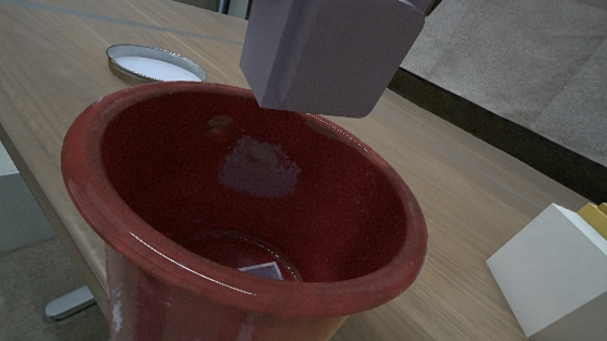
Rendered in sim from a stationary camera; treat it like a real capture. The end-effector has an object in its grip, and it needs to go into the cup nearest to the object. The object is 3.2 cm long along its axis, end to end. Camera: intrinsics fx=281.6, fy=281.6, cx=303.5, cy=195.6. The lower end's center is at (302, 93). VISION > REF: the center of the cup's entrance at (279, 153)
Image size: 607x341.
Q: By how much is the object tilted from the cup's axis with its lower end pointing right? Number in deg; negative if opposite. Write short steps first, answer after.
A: Lower end at (302, 93)
20 mm back along its center line: (333, 16)
If it were straight, that would be at (331, 13)
The difference has a component of 2.8 px right
At about 4.25 px/mm, that's 2.8 / 4.25 = 0.7 mm
Its upper end leans asin(0.7 / 20) = 2° that way, so its lower end points left
Final answer: -2
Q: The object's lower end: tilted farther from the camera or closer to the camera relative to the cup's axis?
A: farther
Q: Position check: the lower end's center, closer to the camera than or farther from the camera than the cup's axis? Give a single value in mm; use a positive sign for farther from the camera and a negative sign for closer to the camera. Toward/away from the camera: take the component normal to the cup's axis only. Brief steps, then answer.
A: Lower end at (302, 93), cup at (279, 153)
Gap along the axis ≈ 14.7 mm
Pushed straight in, it lands at (285, 138)
Its miss has a component of 16.3 px farther from the camera
Scale that way ≈ 1.51 px/mm
Offset = 16.3 / 1.51 = 10.8 mm
Final answer: 10.8
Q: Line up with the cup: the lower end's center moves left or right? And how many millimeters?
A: left, 0.2 mm
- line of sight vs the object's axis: 66°
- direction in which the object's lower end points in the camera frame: [-0.36, 0.64, 0.67]
